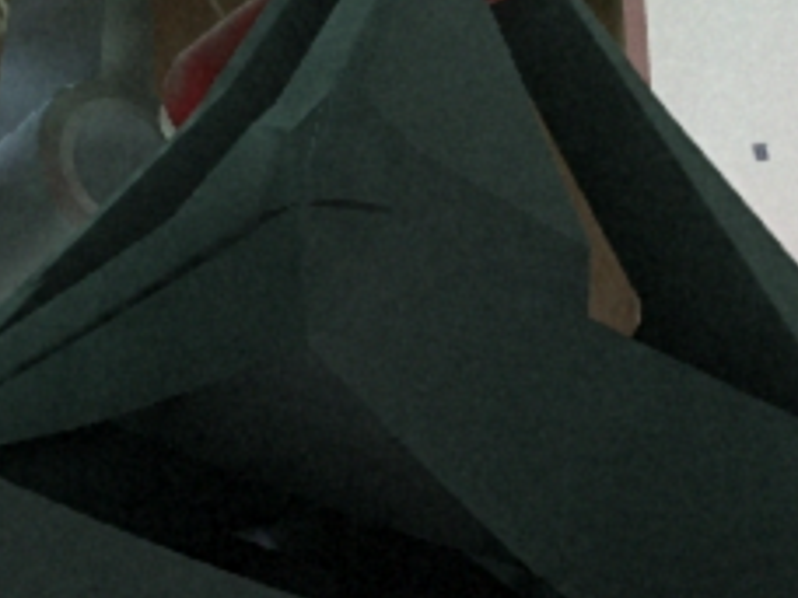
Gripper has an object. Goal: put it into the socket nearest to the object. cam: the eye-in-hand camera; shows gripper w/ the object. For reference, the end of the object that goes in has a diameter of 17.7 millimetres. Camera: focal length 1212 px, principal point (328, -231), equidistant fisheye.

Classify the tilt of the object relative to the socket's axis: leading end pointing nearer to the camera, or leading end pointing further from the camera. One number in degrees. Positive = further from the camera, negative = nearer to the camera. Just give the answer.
+3
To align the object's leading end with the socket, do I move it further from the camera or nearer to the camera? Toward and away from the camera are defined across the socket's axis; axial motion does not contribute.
nearer
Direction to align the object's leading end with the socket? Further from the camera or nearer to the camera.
nearer
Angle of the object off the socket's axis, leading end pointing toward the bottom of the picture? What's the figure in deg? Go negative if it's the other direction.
-1
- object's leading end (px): (183, 123)
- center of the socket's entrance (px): (126, 165)
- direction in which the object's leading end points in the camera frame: [-0.60, 0.55, 0.58]
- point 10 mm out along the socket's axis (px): (159, 142)
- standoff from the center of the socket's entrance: 12.7 mm
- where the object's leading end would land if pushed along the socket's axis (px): (140, 154)
